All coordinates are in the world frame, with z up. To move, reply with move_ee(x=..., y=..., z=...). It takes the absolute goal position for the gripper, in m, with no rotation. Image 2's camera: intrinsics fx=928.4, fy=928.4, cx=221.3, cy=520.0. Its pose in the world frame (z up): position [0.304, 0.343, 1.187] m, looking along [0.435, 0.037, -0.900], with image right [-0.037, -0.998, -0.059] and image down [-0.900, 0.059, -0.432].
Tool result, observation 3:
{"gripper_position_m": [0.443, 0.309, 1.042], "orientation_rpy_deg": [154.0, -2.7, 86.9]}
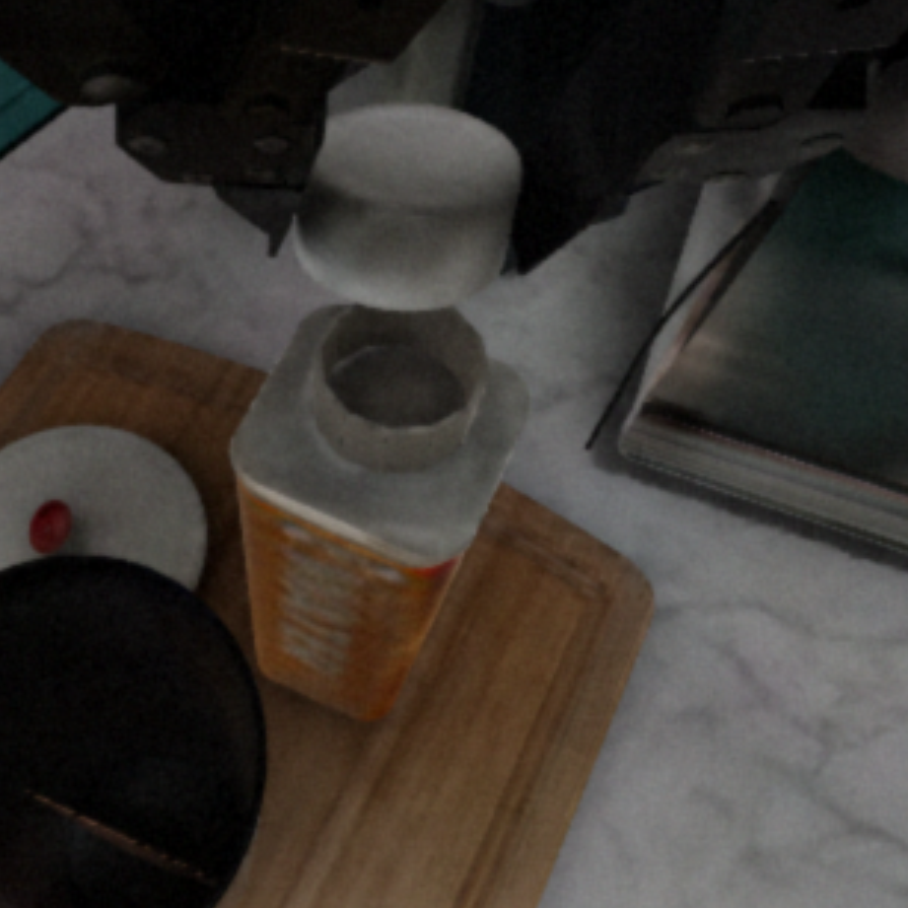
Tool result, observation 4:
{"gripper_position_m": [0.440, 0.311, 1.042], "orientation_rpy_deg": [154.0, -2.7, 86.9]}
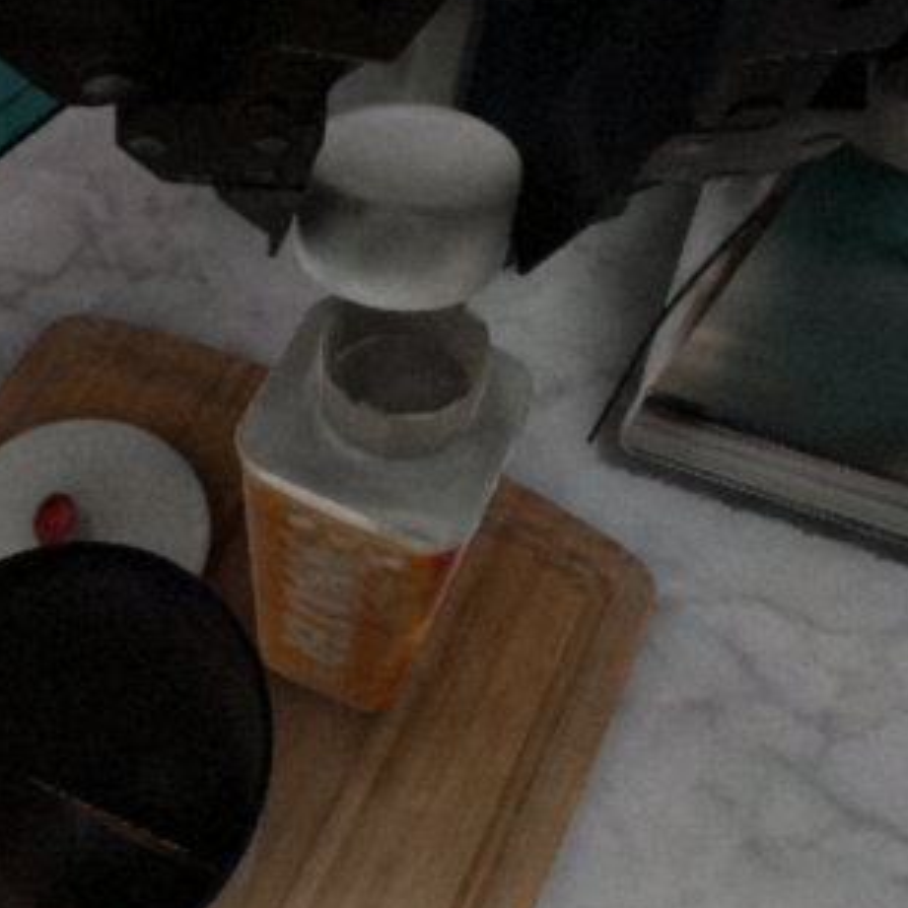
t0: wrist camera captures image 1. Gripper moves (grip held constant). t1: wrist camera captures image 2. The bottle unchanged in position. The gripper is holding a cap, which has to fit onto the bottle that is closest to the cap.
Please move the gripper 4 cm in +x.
move_ee(x=0.480, y=0.311, z=1.042)

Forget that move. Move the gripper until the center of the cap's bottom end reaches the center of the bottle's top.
move_ee(x=0.429, y=0.308, z=1.024)

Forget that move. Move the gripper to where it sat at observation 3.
move_ee(x=0.443, y=0.309, z=1.042)
